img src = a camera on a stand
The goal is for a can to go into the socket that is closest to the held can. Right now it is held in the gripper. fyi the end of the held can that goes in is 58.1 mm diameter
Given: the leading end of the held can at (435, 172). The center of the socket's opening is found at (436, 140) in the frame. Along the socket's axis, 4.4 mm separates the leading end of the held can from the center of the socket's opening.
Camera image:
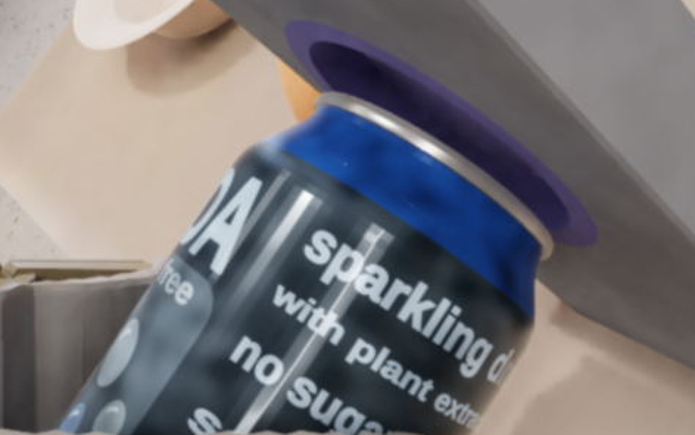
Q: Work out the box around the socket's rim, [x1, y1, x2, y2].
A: [308, 41, 569, 230]

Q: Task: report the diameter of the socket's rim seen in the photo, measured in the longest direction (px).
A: 314

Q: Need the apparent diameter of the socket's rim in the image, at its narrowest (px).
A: 67

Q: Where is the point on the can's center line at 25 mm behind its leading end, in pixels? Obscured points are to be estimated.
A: (365, 279)

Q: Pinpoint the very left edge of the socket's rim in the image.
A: (309, 52)

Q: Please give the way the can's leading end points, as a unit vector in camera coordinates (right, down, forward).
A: [0.55, -0.83, 0.13]

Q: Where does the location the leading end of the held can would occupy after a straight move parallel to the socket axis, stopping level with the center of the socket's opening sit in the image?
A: (448, 154)

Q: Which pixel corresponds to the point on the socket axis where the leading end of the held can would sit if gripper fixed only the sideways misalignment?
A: (423, 159)

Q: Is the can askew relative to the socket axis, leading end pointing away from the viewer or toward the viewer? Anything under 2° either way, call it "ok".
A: ok

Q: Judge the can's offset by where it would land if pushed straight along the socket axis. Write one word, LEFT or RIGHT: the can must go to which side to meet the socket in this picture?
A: LEFT

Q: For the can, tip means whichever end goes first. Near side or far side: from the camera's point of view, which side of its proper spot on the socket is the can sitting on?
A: Far side

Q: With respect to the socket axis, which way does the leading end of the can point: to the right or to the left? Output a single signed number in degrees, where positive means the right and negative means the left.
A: -1

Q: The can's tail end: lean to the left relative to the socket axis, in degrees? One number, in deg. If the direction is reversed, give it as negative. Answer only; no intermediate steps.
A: -1
